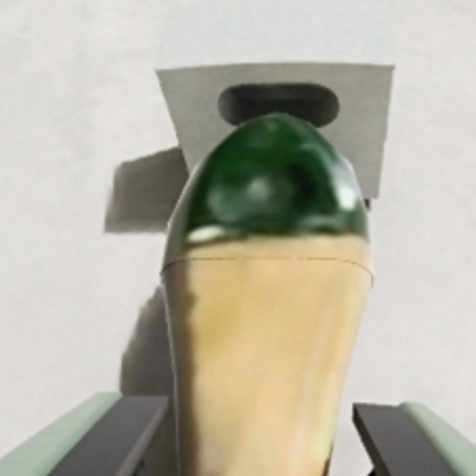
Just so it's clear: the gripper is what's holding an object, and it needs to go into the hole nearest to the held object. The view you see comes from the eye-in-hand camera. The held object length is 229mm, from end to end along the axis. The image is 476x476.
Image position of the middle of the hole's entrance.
(278,106)

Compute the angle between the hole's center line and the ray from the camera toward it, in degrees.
44 degrees

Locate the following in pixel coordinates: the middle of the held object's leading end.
(278,118)

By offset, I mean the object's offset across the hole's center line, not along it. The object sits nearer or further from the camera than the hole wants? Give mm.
Nearer, 3 mm.

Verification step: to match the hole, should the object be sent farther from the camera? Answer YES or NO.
YES

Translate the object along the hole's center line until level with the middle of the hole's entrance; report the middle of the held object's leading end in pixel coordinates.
(279,98)

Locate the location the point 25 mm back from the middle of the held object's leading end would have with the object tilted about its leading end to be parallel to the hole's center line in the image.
(271,208)

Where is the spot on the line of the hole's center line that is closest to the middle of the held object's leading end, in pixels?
(276,126)
